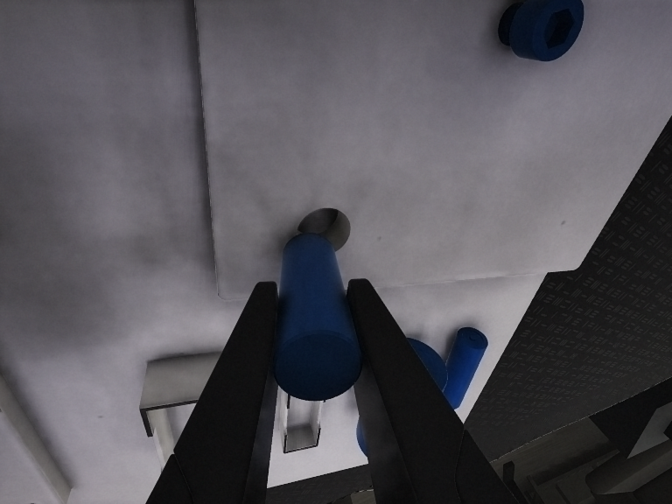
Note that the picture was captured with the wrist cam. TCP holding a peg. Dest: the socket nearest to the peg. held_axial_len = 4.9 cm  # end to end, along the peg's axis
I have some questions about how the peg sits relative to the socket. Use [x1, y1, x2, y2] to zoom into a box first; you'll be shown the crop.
[210, 200, 490, 480]
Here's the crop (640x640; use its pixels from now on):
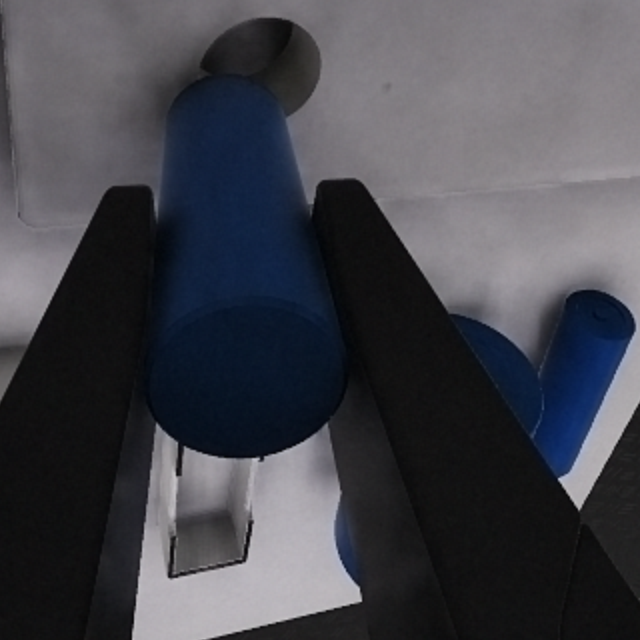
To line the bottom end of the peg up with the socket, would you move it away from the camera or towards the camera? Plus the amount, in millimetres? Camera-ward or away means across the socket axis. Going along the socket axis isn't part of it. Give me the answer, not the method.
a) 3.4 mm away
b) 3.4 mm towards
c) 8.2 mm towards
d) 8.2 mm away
b
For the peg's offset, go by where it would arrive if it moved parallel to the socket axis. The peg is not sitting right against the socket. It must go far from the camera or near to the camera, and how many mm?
Near to the camera, by 3.4 mm.
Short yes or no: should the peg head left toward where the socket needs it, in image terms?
No
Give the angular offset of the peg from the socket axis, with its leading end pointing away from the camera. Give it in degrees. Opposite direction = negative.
13.9
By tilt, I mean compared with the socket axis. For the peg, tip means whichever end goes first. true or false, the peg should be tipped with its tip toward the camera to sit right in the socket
true
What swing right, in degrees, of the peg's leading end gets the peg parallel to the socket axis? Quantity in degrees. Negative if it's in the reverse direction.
-5.5
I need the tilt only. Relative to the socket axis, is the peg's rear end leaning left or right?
Left
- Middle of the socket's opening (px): (260, 75)
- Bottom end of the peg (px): (226, 128)
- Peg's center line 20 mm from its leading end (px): (232, 202)
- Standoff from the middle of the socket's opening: 3.5 mm
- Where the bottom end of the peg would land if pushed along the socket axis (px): (220, 114)
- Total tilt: 14.9 deg
